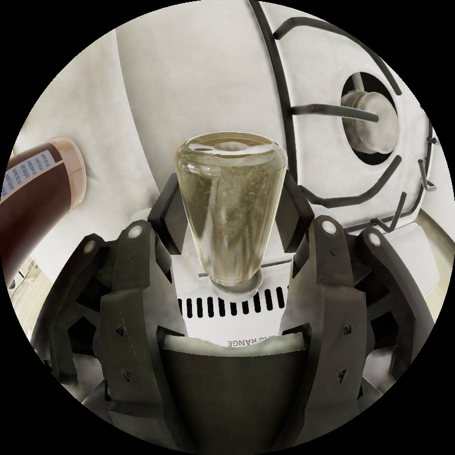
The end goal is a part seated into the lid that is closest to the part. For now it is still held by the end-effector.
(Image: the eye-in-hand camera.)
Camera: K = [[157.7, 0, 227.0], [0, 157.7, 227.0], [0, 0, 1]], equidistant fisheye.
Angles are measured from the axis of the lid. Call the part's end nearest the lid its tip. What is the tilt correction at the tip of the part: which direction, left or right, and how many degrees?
Left, 5.1°

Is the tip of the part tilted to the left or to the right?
The tip is tilted to the right.

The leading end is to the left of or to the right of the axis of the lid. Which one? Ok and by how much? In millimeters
Left, 6 mm

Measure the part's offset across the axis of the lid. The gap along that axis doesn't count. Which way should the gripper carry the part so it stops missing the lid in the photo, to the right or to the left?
It should carry it to the right.

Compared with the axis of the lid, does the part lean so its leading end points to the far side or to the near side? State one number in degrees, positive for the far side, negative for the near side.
12.8

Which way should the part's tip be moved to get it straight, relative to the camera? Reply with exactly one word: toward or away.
toward
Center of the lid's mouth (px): [236, 271]
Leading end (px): [230, 262]
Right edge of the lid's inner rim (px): [261, 276]
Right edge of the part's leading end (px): [256, 266]
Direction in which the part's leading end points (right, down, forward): [0.01, 0.68, 0.73]
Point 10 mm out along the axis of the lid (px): [238, 263]
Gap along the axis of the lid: 11 mm
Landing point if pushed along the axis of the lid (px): [229, 271]
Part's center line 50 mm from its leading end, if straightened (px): [242, 203]
